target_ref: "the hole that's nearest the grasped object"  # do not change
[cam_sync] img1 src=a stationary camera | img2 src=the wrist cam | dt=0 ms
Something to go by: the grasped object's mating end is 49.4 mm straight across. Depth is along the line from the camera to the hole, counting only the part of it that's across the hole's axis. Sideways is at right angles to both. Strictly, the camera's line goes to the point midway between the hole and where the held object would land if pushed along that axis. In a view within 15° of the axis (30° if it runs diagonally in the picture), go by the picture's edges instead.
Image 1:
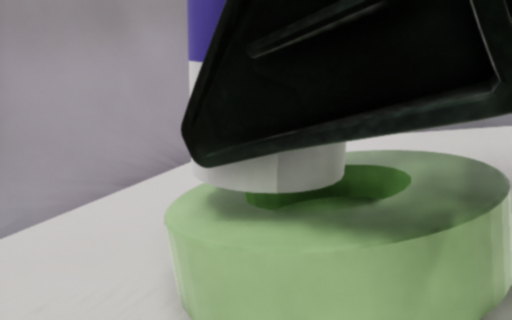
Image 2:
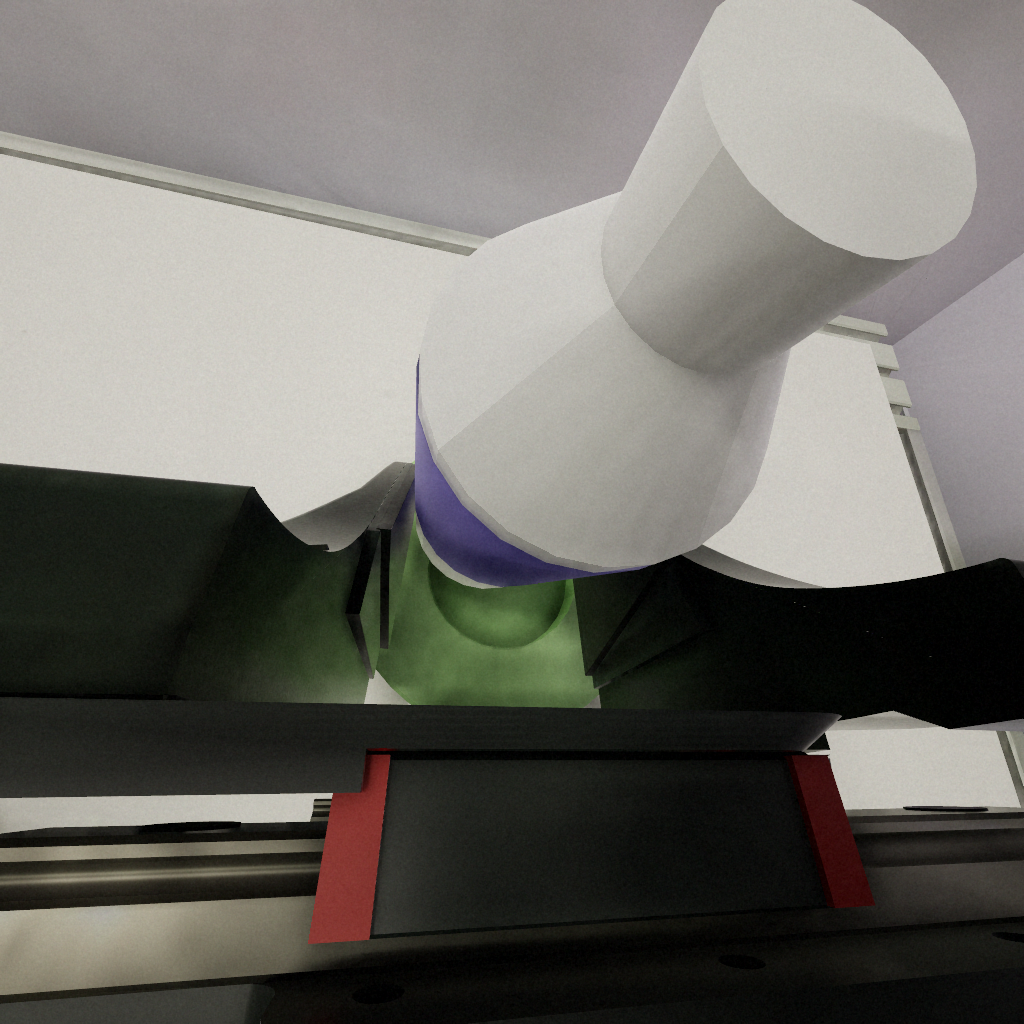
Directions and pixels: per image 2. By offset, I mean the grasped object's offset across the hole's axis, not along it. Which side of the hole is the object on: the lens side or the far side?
the far side

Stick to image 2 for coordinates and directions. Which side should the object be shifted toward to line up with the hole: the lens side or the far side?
the lens side

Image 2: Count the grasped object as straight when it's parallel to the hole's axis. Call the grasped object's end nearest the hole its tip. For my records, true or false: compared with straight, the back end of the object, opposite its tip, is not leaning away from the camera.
True

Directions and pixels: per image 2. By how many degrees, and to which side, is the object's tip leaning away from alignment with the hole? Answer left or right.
5 degrees, left

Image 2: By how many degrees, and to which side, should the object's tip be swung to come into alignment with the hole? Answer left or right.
5 degrees, right

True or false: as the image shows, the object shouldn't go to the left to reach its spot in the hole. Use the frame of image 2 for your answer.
True

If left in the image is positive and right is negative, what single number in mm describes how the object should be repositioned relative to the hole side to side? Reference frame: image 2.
-15.0 mm

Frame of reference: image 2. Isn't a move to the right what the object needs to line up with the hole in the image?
Yes
